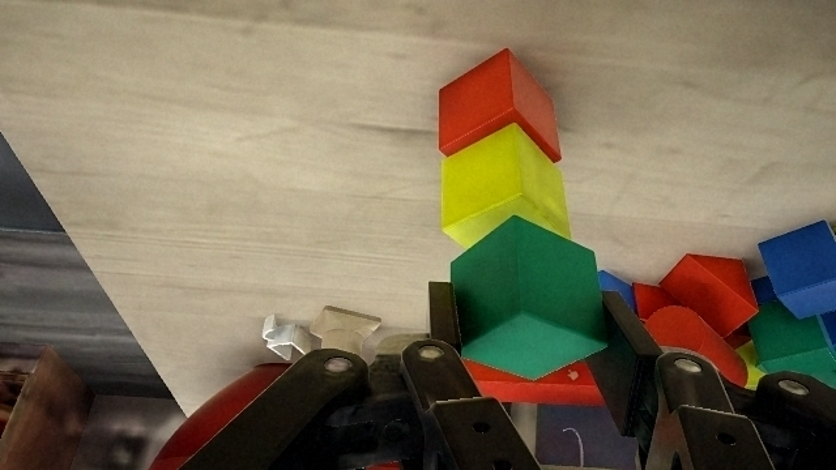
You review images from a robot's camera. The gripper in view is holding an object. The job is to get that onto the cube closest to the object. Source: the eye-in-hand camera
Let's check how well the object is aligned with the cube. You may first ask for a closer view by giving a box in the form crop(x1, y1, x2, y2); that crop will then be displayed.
crop(330, 110, 660, 440)
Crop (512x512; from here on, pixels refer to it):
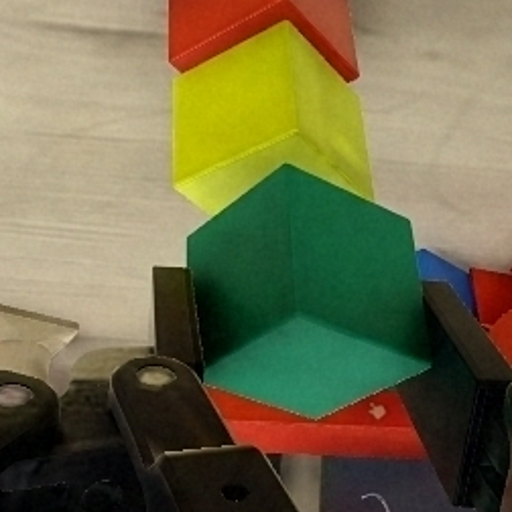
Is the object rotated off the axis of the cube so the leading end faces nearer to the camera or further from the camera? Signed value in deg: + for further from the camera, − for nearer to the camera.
0
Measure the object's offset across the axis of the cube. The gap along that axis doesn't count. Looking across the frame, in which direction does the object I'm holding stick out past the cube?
To the right.
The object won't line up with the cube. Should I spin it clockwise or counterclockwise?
Spin it 17° clockwise.
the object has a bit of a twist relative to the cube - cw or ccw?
ccw
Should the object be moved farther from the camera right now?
Yes
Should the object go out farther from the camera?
Yes
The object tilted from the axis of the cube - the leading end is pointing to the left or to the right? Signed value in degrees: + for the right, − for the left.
0
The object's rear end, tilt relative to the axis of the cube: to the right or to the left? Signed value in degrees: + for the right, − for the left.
0
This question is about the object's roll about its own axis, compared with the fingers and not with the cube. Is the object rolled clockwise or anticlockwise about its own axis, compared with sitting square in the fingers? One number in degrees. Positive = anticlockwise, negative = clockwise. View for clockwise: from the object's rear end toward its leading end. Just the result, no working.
-31
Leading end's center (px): (295, 227)
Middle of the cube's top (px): (275, 197)
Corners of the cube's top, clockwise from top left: (169, 187), (297, 130), (378, 207), (256, 253)
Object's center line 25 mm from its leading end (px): (305, 350)
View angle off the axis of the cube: 55 degrees
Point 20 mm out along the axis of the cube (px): (281, 285)
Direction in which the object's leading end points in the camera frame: [0.03, -0.81, 0.59]
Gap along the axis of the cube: 11 mm
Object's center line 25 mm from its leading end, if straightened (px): (306, 351)
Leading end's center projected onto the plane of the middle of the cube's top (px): (291, 177)
